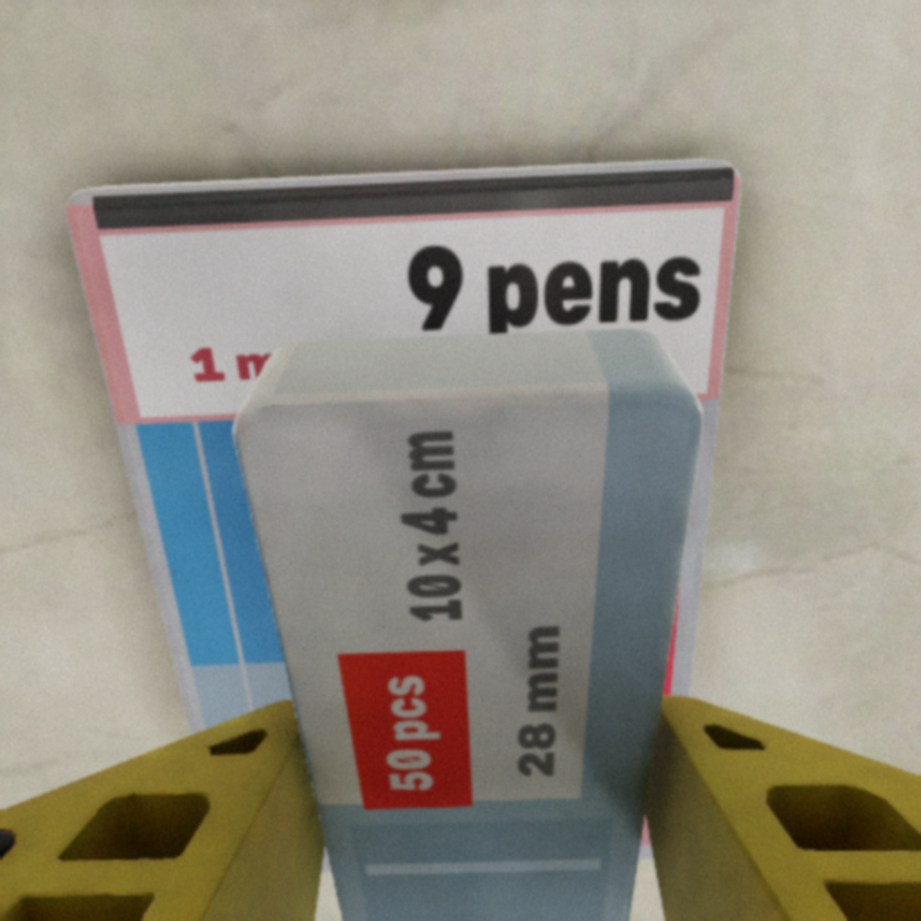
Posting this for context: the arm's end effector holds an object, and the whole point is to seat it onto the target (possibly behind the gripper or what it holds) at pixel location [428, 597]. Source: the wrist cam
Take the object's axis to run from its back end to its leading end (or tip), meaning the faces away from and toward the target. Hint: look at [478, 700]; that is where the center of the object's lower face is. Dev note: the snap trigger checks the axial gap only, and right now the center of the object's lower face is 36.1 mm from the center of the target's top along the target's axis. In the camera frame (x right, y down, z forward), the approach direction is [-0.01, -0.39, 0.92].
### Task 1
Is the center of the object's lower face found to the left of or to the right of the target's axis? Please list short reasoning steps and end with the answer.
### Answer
Leading end at [478, 700], target at [428, 597]
Gap along the axis ≈ 36.1 mm
Pushed straight on, it lands at [472, 555]
Its miss has a component of 42.9 px right
Scale that way ≈ 5.72 px/mm
Offset = 42.9 / 5.72 = 7.5 mm
Answer: Right
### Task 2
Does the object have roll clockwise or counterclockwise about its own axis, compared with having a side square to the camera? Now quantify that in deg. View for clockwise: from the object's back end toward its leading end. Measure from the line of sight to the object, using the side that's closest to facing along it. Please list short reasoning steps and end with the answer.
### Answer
Across its leading end, its midline runs from [329, 704] to [627, 696]
Square to the camera, that would run from [329, 704] to [627, 696]
So it's rolled about 0°
Answer: 0°
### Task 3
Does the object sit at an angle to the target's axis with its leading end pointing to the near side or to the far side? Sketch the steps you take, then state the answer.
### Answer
If it were straight, the object would be seen about 41° from end-on
It's seen about 49° from end-on
Its back end leans 49 - 41 = 8° to the far side, so its leading end points to the near side
Answer: Near side
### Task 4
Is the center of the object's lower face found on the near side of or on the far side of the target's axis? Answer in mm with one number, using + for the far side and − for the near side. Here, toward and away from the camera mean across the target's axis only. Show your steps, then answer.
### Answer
Leading end at [478, 700], target at [428, 597]
Gap along the axis ≈ 36.1 mm
Pushed straight on, it lands at [472, 555]
Its miss has a component of 42.0 px to the near side
Scale that way ≈ 4.9 px/mm
Offset = 42.0 / 4.9 = 8.6 mm
Answer: -8.6
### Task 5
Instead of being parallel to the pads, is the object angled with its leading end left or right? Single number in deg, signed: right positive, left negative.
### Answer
0
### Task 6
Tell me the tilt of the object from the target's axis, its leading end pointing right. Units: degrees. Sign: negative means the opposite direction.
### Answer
0
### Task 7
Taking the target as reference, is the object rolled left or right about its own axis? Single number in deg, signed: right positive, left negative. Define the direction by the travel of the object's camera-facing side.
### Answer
0
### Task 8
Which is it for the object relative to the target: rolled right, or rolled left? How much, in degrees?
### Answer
0°
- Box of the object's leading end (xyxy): [260, 321, 670, 915]
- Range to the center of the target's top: 13.3 cm
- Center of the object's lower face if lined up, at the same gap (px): [419, 751]
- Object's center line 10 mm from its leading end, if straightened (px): [480, 760]
